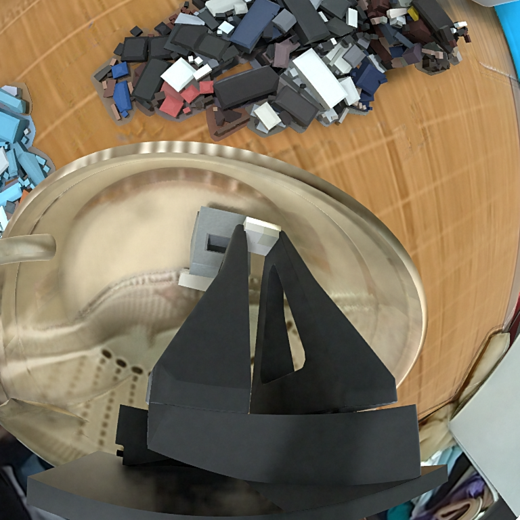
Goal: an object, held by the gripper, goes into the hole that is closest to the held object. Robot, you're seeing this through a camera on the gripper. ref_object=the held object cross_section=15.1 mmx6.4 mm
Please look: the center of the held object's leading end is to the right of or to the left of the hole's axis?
right
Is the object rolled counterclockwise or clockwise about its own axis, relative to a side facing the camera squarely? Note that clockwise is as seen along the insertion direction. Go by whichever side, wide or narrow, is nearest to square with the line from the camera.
counterclockwise
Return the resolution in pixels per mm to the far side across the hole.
1.5
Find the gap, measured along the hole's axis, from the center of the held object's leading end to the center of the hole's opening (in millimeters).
22 mm
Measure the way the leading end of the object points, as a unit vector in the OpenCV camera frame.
[-0.33, 0.46, 0.82]
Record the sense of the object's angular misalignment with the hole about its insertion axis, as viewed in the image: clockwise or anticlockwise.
clockwise
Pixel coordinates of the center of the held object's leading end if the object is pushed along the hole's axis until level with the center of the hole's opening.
(238, 269)
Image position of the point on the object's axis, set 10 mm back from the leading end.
(259, 234)
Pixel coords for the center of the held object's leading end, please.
(252, 246)
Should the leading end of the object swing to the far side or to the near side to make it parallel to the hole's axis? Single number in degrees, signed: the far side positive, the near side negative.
-3
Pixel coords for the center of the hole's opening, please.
(225, 245)
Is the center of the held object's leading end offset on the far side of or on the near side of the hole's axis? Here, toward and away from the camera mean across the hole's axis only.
near side
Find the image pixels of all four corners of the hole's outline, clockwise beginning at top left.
(208, 234), (242, 241), (241, 256), (206, 250)
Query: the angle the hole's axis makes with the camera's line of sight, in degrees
36°
